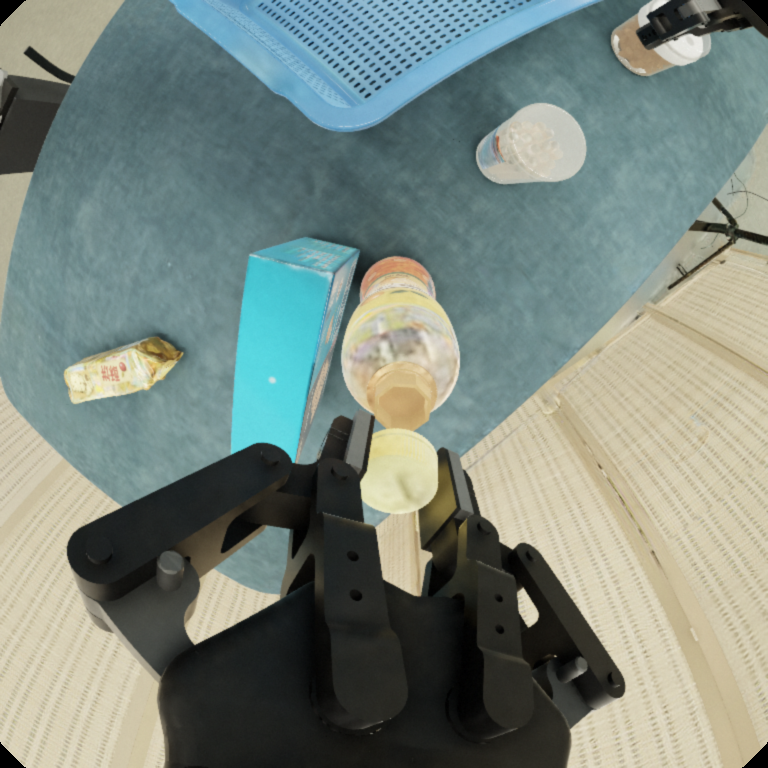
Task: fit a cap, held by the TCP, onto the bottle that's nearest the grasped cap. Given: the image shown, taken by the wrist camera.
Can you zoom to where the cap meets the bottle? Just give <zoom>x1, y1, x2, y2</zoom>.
<zoom>250, 330, 450, 530</zoom>
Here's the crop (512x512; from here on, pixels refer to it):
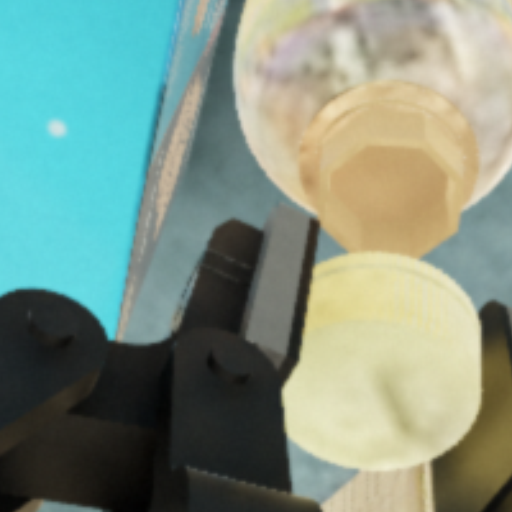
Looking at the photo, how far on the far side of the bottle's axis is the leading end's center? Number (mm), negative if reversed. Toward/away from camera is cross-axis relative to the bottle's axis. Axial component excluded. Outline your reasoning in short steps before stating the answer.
Leading end at (376, 335), bottle at (390, 202)
Gap along the axis ≈ 23.3 mm
Pushed straight on, it lands at (378, 248)
Its miss has a component of 46.4 px further from the camera
Scale that way ≈ 5.13 px/mm
Offset = 46.4 / 5.13 = 9.0 mm
=> 9.0
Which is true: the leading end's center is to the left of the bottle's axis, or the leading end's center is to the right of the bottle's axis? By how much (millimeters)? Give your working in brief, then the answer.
Leading end at (376, 335), bottle at (390, 202)
Gap along the axis ≈ 23.3 mm
Pushed straight on, it lands at (378, 248)
Its miss has a component of 11.8 px to the left
Scale that way ≈ 6.06 px/mm
Offset = 11.8 / 6.06 = 1.9 mm
=> Left, 1.9 mm
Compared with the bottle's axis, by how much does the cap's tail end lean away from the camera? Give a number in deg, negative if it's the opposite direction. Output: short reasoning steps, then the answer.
If it were straight, the cap would be seen about 39° from end-on
It's seen about 40° from end-on
Its tail end leans 40 - 39 = 1° further from the camera, so its leading end points nearer to the camera
=> 1
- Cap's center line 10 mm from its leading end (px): (372, 381)
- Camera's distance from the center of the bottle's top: 15.1 cm
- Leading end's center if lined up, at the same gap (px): (390, 286)
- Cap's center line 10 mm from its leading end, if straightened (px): (376, 380)
